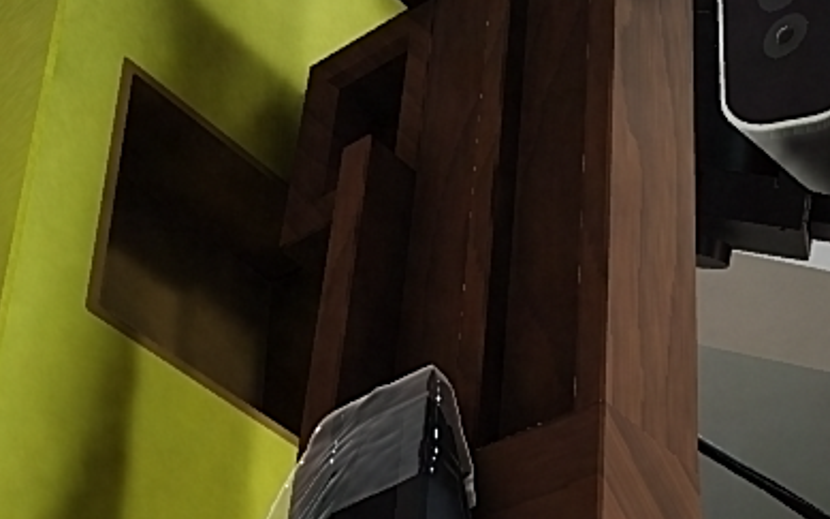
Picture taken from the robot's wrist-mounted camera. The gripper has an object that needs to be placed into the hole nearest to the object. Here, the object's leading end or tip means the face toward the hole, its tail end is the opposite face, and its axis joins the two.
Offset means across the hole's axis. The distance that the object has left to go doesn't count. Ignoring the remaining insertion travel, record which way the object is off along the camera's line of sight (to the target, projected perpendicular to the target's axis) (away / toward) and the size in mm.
Away, 26 mm

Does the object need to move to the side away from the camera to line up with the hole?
No

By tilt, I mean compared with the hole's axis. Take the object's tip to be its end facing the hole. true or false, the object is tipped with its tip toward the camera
false

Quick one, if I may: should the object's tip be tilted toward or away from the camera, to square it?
Toward

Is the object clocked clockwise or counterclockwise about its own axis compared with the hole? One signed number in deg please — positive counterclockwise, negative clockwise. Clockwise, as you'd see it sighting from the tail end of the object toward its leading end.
-2.5

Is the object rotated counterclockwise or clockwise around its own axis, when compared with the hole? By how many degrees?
clockwise, 2.5°

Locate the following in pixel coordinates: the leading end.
[388, 229]

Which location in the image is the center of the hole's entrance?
[238, 270]

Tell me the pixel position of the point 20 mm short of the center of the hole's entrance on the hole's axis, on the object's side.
[384, 191]

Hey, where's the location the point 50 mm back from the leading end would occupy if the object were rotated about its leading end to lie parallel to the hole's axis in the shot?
[759, 35]

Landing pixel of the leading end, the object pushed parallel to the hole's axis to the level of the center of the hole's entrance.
[365, 240]

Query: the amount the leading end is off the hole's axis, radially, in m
0.027 m
